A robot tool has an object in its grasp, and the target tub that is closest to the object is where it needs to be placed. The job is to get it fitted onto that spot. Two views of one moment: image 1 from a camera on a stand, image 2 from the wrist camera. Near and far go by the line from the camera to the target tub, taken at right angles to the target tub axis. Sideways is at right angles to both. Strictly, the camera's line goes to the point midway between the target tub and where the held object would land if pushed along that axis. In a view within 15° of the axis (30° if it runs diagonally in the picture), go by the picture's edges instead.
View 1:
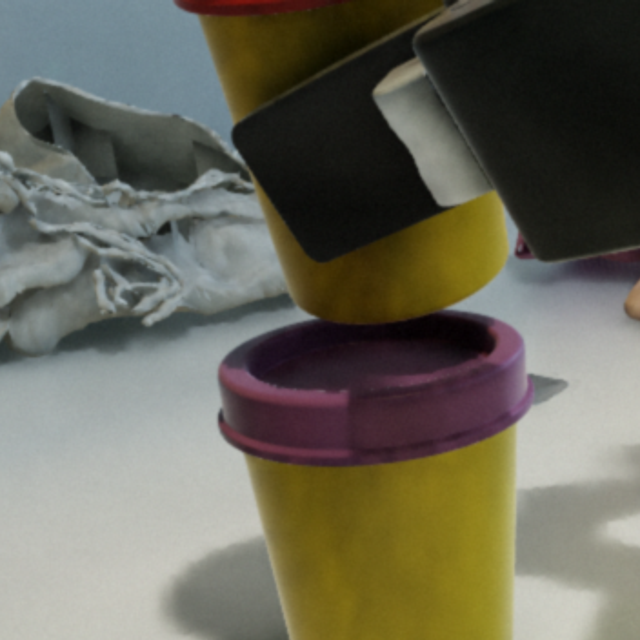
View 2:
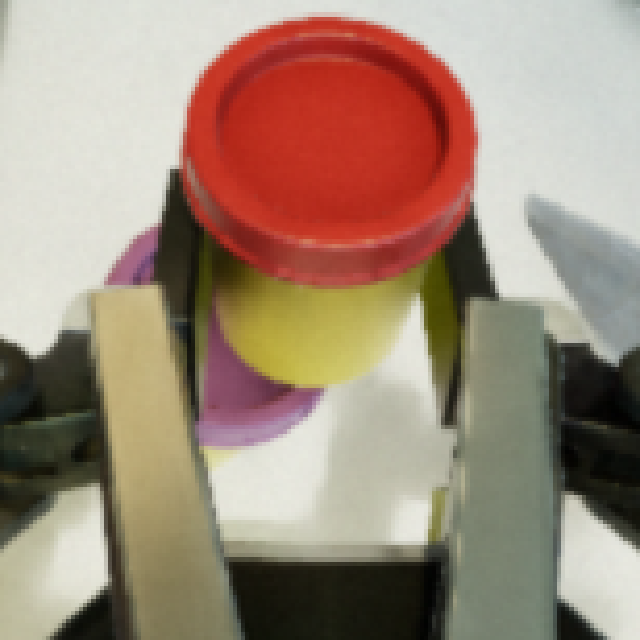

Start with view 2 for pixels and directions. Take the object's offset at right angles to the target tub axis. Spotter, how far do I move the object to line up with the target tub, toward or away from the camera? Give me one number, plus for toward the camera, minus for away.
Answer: +7.3 mm

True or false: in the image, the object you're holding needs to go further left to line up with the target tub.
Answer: True

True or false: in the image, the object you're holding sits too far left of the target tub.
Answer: False

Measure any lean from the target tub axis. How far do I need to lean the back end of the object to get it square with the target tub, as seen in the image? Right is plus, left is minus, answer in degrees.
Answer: 13°

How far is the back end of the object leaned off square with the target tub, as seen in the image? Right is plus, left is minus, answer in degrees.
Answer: -13°
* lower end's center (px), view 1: [400, 271]
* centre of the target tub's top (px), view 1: [372, 348]
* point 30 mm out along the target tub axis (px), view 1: [350, 149]
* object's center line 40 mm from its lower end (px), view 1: [342, 22]
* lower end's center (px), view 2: [312, 301]
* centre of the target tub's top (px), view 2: [227, 314]
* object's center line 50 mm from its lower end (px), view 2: [329, 149]
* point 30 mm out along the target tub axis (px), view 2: [266, 241]
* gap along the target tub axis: 8.3 mm
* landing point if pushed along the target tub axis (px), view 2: [299, 319]
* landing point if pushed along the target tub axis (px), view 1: [405, 321]

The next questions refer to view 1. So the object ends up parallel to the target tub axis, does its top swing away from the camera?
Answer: yes
